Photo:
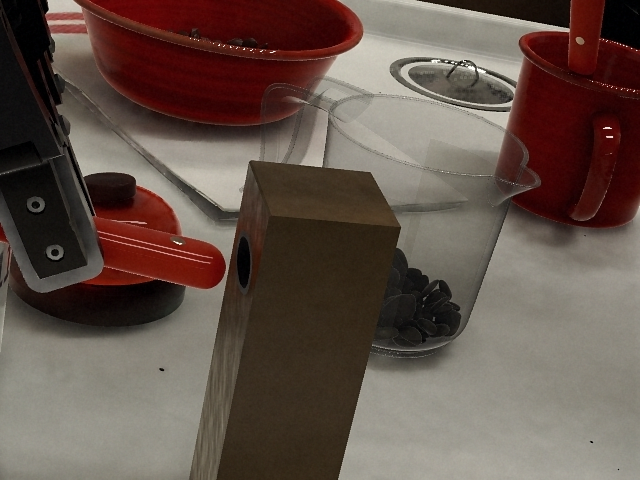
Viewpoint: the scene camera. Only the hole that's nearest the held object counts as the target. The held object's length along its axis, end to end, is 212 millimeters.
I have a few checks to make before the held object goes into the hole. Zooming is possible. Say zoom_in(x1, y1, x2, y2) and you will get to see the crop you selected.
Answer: zoom_in(70, 160, 290, 380)
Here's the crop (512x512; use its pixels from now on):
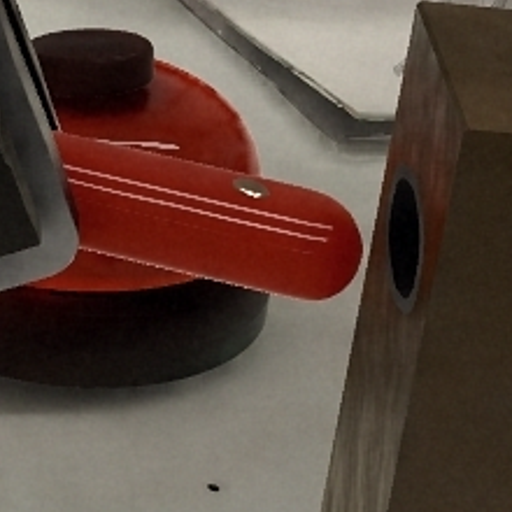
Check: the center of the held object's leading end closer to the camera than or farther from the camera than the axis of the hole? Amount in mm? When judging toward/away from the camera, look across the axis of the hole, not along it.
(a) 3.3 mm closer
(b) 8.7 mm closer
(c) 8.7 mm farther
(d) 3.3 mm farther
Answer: d
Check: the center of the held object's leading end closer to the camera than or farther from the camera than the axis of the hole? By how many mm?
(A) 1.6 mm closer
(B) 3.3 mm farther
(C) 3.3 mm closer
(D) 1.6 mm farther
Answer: B
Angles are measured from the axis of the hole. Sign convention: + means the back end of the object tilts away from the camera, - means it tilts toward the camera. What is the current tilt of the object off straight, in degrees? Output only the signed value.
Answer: -5
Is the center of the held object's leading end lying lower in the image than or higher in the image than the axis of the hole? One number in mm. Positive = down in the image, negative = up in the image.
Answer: +2.7
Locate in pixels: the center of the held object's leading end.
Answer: (359, 256)
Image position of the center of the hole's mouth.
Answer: (404, 237)
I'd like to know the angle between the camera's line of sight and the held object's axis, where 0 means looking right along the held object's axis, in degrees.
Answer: 74 degrees
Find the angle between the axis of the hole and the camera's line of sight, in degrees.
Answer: 78 degrees
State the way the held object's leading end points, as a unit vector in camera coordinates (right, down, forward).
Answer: [0.91, 0.22, 0.34]
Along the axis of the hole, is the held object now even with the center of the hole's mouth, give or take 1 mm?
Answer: No
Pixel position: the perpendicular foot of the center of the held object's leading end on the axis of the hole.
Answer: (366, 234)
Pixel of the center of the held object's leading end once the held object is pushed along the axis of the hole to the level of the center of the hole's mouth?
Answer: (396, 259)
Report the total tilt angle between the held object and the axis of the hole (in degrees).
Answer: 10 degrees
